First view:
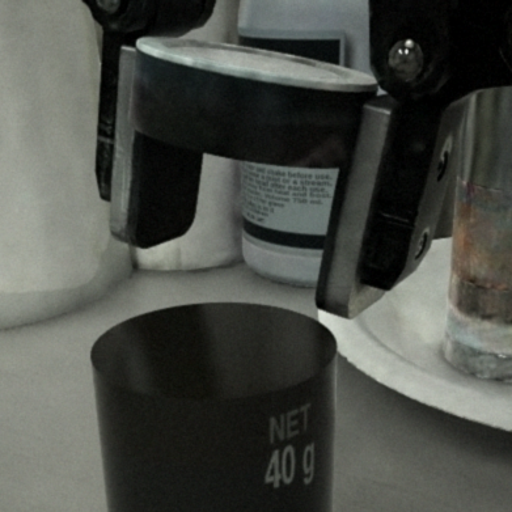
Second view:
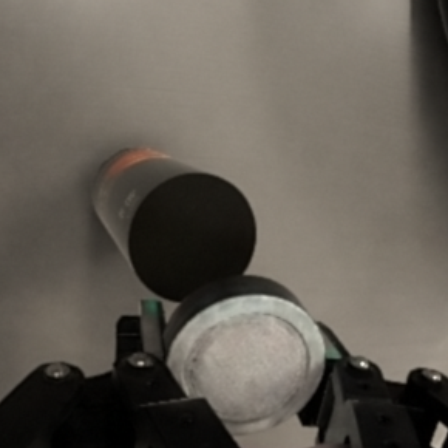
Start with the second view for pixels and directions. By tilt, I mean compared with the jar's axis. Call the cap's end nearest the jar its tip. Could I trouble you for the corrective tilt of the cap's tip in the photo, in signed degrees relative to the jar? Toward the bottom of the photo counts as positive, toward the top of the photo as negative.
+5°
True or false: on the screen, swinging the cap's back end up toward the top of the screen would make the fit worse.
False
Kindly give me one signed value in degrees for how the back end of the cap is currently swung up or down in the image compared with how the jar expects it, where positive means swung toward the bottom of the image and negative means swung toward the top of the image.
+5°
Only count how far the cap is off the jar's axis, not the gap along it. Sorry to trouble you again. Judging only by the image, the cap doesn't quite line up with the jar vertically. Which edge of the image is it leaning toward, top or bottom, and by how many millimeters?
Bottom, 21.1 mm
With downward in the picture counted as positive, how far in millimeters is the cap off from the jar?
+21.1 mm
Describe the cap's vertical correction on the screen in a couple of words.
Move it up
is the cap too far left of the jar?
no
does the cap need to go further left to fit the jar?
yes
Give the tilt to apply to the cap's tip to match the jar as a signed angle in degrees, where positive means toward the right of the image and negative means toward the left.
-9°
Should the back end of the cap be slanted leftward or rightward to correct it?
It should be slanted rightward.
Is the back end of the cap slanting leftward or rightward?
It slants leftward.
